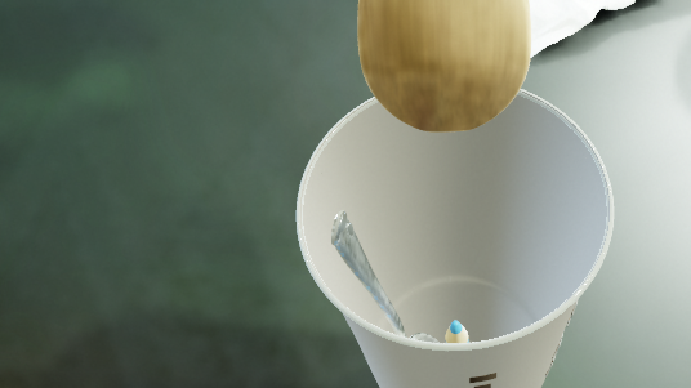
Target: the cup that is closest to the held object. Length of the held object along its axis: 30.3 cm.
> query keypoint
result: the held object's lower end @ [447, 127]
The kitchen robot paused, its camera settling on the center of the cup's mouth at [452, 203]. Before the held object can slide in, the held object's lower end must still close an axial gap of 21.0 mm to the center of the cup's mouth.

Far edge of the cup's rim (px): [446, 80]
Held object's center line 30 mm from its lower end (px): [444, 53]
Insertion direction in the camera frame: [0.10, 0.46, 0.88]
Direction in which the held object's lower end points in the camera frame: [0.09, 0.57, 0.81]
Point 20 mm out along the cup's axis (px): [450, 168]
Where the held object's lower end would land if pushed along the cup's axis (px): [449, 165]
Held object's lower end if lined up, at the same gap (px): [450, 166]
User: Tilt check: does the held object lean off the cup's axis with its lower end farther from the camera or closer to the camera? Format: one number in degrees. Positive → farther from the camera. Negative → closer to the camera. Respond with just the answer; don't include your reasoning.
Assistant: -8
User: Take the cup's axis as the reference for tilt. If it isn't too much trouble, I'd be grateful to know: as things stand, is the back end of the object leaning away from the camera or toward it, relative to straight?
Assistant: Away
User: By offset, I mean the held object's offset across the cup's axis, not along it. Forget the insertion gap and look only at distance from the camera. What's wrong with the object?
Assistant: Too far from the camera.
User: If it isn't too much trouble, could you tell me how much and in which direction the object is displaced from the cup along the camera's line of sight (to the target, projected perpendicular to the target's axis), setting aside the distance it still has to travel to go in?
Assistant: 13.9 mm away from the camera
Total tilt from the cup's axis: 8 degrees
